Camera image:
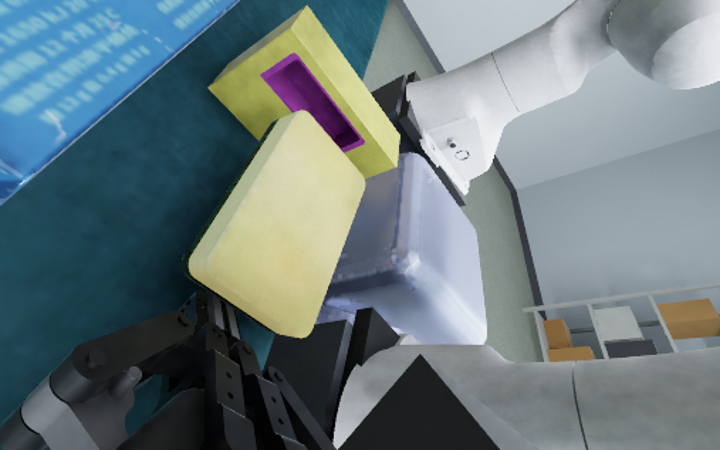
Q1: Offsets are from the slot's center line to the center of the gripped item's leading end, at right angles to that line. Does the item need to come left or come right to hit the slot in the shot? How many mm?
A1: Left, 15.0 mm
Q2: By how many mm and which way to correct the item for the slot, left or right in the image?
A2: 15.0 mm left
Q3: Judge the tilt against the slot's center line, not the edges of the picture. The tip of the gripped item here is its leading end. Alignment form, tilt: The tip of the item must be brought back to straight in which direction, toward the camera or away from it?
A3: The tip must be brought back 11° away from the camera.
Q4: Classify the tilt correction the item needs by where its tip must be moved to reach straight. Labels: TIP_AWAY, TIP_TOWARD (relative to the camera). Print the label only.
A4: TIP_AWAY
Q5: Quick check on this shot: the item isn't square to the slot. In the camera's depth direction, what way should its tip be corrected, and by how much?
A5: Away from the camera, 11°
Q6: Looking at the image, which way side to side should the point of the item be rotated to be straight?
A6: Left
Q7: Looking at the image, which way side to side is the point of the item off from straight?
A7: Right
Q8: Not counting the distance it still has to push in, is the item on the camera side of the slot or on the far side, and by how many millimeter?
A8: On the far side, 6.0 mm.
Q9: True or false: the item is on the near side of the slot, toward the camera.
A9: False
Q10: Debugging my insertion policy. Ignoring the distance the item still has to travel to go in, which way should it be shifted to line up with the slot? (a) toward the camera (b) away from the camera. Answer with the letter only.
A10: a
